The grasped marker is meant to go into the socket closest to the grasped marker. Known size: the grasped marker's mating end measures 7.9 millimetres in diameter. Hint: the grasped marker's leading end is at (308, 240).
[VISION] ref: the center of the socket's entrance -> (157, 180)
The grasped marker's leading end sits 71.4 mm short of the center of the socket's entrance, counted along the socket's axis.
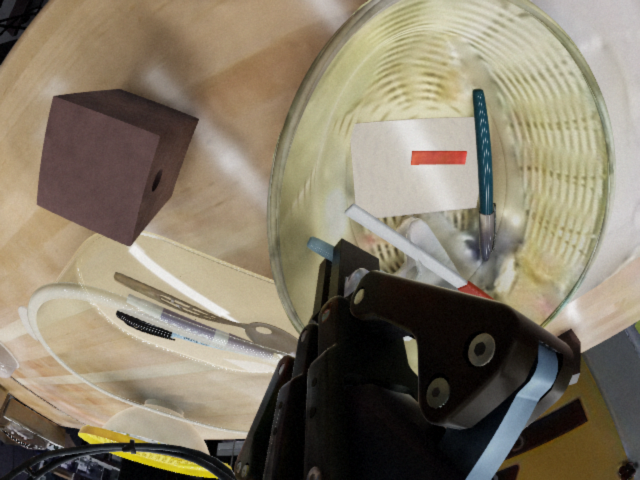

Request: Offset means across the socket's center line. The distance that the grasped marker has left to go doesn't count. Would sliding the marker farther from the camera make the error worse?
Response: Yes
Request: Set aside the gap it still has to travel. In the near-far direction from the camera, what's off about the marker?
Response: It's too far from the camera.
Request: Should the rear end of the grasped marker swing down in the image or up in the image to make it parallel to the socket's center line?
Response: up
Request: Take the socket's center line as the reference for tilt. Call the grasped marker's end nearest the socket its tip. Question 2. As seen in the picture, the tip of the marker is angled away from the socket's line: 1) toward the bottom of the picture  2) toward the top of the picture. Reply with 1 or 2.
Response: 2
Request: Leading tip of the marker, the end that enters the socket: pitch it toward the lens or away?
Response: Toward the lens
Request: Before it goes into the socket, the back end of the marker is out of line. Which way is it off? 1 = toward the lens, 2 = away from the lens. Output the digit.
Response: 1
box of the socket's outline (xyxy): [152, 168, 162, 191]
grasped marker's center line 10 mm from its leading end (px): (327, 250)
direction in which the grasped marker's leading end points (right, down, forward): [-0.86, -0.47, -0.20]
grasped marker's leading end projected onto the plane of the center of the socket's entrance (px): (158, 180)
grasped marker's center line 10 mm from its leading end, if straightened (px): (327, 248)
